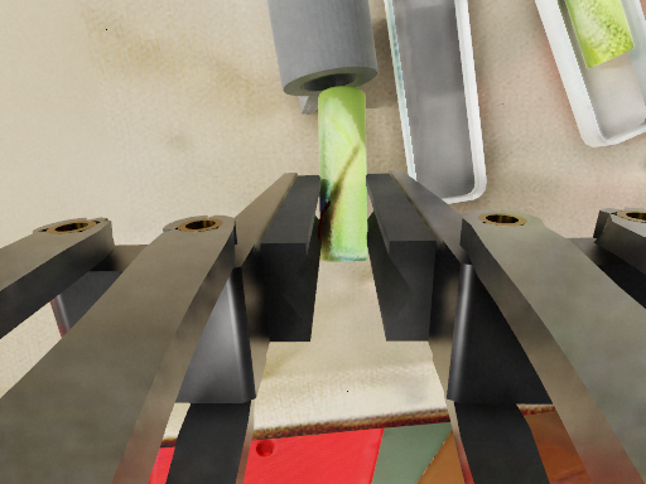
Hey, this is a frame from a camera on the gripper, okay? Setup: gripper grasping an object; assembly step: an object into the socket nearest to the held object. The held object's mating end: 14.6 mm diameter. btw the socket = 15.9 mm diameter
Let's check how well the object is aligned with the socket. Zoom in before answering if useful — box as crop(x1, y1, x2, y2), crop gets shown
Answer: crop(210, 0, 490, 280)
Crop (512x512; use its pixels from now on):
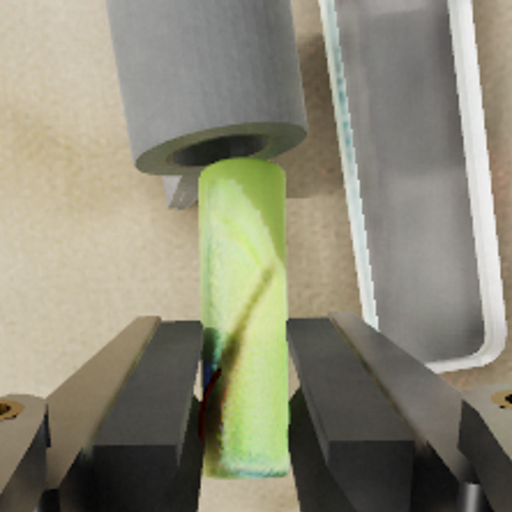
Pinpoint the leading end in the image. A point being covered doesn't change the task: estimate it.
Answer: (242, 173)
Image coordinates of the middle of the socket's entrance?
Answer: (220, 151)
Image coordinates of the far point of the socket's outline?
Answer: (222, 163)
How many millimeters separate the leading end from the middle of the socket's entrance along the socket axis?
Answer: 3.0 mm
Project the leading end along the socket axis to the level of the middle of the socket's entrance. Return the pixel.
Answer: (239, 155)
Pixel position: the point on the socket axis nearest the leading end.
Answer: (223, 171)
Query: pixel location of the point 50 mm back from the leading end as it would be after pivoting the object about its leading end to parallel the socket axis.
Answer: (284, 457)
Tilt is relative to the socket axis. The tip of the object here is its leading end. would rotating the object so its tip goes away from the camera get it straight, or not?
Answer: no
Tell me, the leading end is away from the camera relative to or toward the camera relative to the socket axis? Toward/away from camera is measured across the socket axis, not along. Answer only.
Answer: away
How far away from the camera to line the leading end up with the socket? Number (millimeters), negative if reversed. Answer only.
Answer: -4.8
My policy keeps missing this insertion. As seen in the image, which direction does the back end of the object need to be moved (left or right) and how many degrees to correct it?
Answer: Right, 8 degrees
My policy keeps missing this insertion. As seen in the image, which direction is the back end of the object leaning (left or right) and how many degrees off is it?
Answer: Left, 8 degrees
